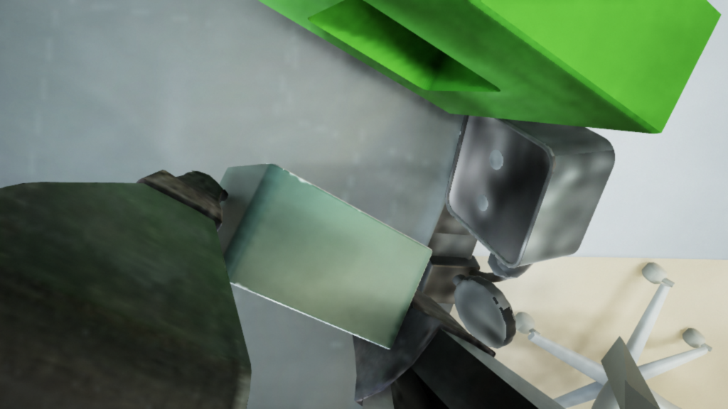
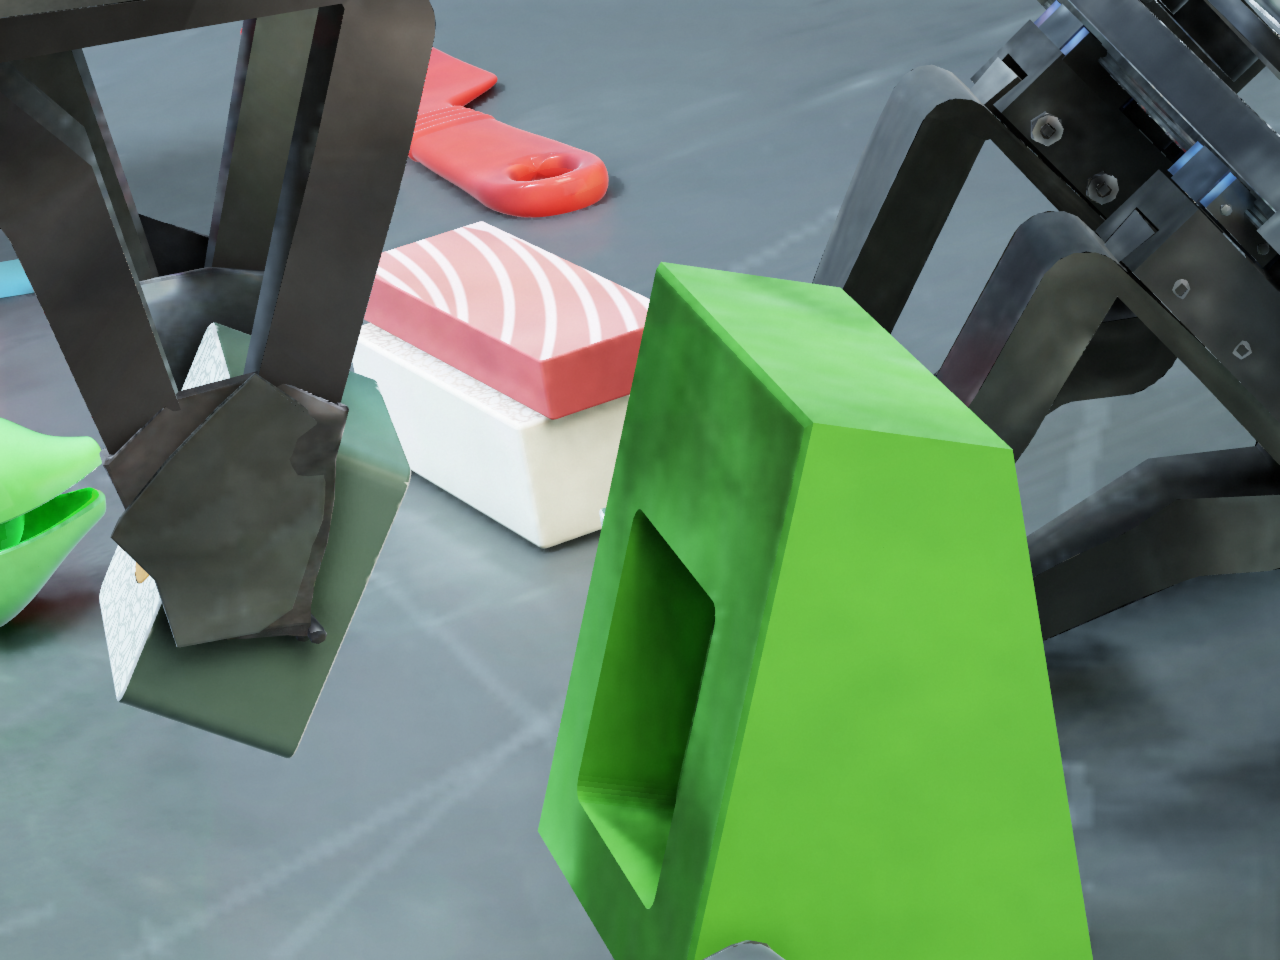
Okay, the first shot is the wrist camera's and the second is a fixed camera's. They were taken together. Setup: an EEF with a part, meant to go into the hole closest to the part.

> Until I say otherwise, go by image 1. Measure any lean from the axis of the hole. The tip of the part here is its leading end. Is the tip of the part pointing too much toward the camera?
No
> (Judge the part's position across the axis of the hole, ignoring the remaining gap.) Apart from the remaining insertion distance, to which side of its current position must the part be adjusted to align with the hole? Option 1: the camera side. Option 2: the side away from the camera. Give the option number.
2
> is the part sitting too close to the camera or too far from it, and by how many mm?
too close to the camera, 11.8 mm
